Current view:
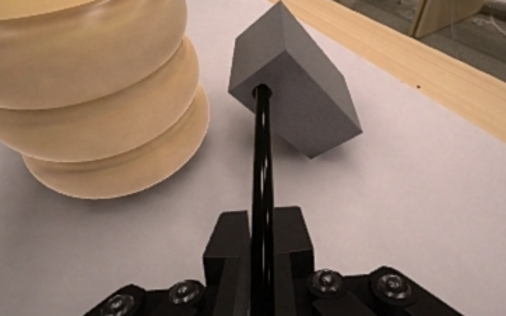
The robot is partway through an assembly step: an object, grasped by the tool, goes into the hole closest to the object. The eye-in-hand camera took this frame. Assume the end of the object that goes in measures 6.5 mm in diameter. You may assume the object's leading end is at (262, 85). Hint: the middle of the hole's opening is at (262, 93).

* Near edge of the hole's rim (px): (262, 85)
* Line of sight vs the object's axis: 36°
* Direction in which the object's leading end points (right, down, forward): [-0.02, -0.69, 0.72]
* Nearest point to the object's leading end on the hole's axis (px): (261, 98)
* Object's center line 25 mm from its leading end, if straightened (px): (262, 124)
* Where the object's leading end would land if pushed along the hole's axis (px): (262, 80)
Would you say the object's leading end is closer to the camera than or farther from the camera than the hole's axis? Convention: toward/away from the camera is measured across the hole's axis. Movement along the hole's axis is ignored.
Closer
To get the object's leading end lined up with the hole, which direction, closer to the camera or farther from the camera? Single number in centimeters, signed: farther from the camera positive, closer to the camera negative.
0.72
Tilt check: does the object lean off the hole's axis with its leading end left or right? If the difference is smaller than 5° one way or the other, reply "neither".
neither
